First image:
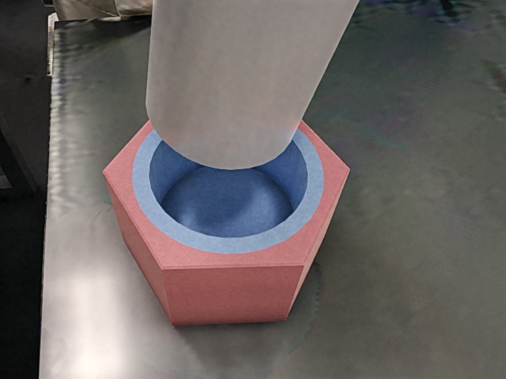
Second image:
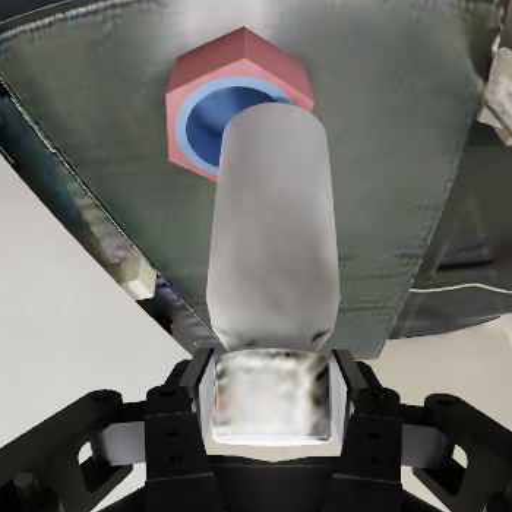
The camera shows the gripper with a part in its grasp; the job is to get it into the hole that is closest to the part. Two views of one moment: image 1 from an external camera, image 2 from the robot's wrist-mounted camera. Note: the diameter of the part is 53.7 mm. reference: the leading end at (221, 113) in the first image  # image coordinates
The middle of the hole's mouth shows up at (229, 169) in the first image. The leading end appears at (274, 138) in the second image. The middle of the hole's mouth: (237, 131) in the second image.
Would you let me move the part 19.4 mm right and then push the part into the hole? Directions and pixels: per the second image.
No. That move goes the wrong way. Tilt the part's tail end 4 deg right and 9 deg to the near side, pivoting on its leading end. Move the part 19.4 mm left. Then slide it straight in.
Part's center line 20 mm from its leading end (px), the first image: (232, 72)
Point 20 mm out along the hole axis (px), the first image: (231, 130)
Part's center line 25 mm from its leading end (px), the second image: (274, 173)
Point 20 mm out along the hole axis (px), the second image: (237, 153)
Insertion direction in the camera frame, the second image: [-0.07, -0.84, 0.54]
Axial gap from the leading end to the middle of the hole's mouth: 8.5 mm
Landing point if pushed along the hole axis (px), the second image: (273, 129)
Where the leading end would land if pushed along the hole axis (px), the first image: (221, 129)

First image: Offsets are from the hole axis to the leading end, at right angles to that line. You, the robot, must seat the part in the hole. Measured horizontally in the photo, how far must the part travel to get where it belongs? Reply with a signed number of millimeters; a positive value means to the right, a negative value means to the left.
+3.5 mm
